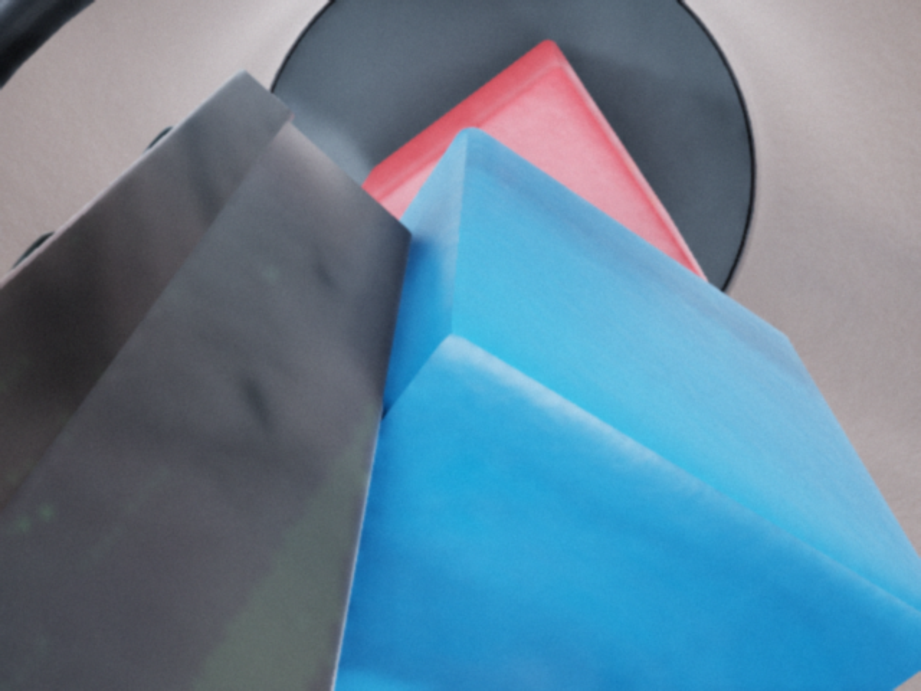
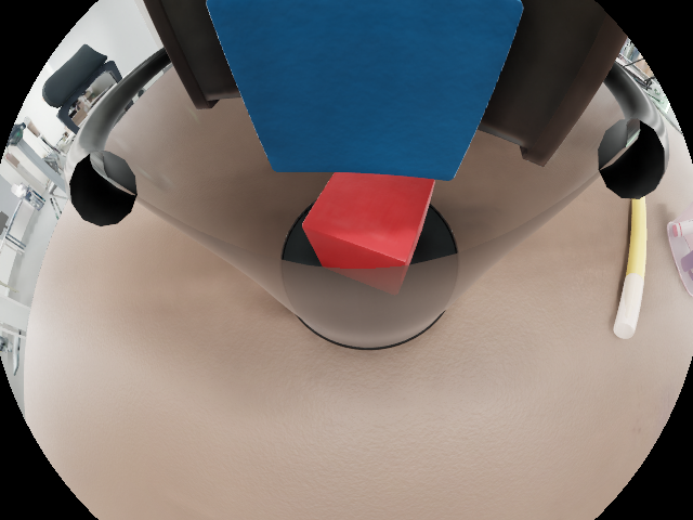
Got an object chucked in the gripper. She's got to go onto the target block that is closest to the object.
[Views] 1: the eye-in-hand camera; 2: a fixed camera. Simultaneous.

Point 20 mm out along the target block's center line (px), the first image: [524, 328]
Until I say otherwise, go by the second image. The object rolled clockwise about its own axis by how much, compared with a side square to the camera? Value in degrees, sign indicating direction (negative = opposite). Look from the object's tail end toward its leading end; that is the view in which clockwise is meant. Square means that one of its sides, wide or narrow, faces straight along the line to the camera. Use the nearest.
1
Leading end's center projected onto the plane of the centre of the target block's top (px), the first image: [517, 269]
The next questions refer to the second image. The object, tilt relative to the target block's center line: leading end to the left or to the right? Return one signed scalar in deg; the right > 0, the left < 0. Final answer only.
-4
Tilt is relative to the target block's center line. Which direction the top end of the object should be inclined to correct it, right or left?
It should be inclined to the left.
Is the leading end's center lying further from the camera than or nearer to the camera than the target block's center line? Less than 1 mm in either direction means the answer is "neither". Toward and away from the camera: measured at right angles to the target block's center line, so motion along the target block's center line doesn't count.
neither
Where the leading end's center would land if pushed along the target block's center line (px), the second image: [370, 199]
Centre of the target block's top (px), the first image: [522, 266]
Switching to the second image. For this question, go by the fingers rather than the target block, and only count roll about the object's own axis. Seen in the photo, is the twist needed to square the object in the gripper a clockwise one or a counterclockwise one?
It's a clockwise twist.
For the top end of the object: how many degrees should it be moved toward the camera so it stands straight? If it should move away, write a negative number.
-4°
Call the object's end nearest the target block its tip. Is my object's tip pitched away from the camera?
Yes.
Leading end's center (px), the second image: [365, 119]
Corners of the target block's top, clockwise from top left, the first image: [325, 234], [561, 60], [719, 297], [490, 437]
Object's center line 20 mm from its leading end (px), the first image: [525, 521]
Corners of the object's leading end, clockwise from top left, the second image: [305, 84], [430, 89], [453, 185], [272, 175]
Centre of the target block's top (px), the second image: [371, 198]
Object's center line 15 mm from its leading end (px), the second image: [366, 61]
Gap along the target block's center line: 30.6 mm
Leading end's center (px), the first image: [518, 376]
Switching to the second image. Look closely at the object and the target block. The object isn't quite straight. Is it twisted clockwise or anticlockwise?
anticlockwise
